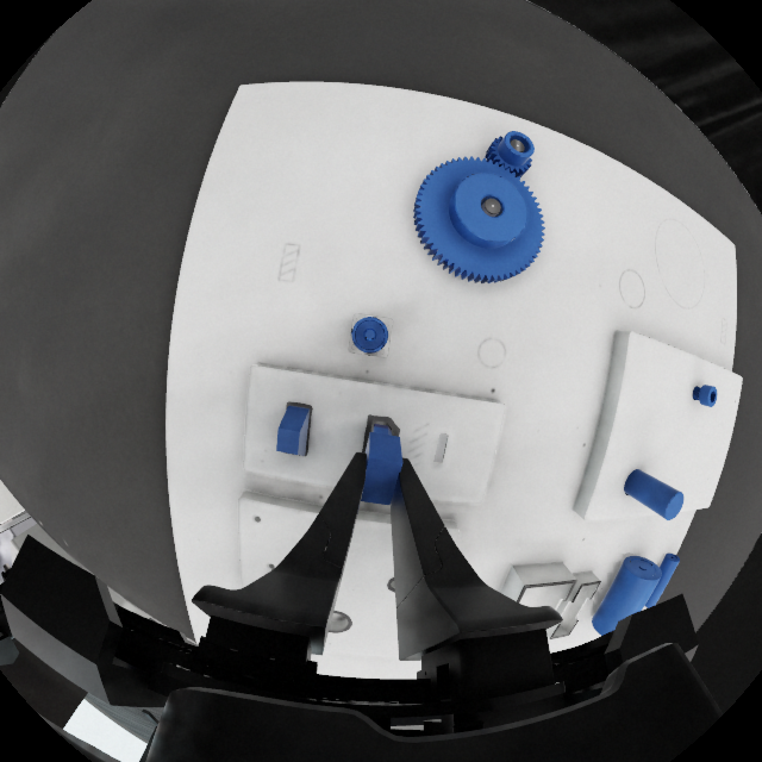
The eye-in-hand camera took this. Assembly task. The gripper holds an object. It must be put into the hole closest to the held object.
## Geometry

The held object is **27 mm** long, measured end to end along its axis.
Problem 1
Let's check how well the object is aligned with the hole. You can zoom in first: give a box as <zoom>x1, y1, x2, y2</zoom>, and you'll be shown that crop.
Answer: <zoom>330, 390, 450, 510</zoom>
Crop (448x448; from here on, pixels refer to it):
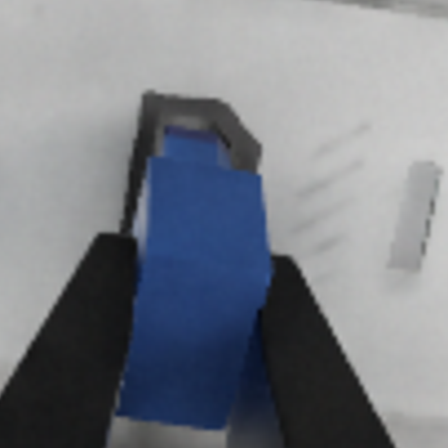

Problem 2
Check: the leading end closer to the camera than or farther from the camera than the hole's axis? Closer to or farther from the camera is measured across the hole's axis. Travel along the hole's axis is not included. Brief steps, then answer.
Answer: Leading end at (184, 191), hole at (189, 194)
Gap along the axis ≈ 3.6 mm
Pushed straight in, it lands at (184, 182)
Its miss has a component of 12.7 px closer to the camera
Scale that way ≈ 8.17 px/mm
Offset = 12.7 / 8.17 = 1.6 mm
Answer: Closer

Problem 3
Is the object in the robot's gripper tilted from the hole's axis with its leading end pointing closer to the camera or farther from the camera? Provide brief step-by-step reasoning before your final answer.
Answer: If it were straight, the object would be seen about 18° from end-on
It's seen about 34° from end-on
Its rear end leans 34 - 18 = 16° farther from the camera, so its leading end points closer to the camera
Answer: Closer

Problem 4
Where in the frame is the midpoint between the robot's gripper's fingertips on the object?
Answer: (177, 273)

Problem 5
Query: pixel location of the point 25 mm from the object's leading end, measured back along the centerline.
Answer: (186, 335)

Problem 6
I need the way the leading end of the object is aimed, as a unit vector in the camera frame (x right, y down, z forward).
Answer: [-0.01, -0.40, 0.92]

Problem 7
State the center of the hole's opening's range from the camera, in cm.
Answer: 14.5 cm

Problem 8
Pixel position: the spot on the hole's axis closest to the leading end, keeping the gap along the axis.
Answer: (190, 204)

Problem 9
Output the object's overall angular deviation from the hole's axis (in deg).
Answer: 17 degrees
